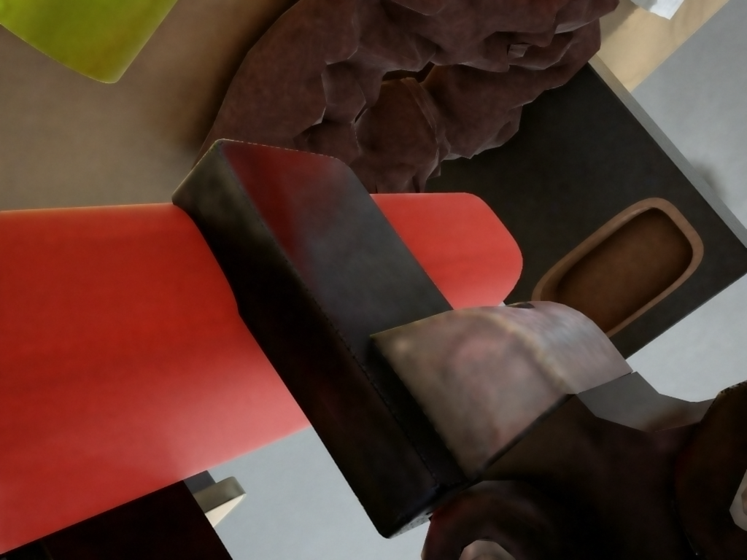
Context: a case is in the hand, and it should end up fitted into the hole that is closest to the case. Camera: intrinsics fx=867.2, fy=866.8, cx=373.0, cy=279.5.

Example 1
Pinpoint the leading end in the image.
(414, 299)
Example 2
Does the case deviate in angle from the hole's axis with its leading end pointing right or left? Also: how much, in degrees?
1° right
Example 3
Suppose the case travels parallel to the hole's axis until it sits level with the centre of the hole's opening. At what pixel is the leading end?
(584, 260)
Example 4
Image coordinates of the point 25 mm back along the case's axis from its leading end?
(336, 318)
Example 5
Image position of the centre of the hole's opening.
(613, 276)
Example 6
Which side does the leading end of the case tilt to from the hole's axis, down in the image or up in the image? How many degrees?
1° up
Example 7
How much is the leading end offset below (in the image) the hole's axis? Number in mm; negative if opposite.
-4.1
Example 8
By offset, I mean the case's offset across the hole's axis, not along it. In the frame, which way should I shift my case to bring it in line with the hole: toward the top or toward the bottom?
bottom
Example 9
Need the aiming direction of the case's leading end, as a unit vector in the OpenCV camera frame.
[0.49, -0.09, 0.87]
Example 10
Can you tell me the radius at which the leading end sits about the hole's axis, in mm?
9.0
